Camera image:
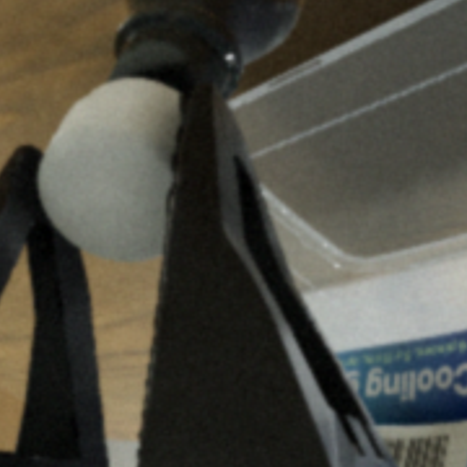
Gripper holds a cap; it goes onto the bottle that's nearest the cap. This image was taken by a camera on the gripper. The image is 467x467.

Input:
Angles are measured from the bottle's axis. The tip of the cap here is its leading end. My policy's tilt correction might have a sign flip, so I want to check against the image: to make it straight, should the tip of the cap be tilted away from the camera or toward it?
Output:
The tip should be tilted toward the camera.
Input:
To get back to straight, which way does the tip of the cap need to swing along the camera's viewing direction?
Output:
Toward the camera
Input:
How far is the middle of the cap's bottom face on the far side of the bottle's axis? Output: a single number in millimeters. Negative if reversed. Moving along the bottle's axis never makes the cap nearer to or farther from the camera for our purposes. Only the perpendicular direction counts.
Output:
0.8
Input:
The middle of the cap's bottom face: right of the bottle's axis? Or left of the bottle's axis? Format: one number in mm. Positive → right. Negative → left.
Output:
-0.5
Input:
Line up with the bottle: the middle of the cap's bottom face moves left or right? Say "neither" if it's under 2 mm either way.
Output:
neither
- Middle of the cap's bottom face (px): [140, 143]
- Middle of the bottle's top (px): [156, 112]
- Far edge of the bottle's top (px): [143, 144]
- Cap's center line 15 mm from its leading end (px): [122, 182]
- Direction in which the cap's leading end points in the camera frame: [0.28, -0.48, 0.83]
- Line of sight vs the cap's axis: 31.6°
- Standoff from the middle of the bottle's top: 8.2 mm
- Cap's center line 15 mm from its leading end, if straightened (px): [116, 202]
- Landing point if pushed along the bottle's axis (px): [153, 113]
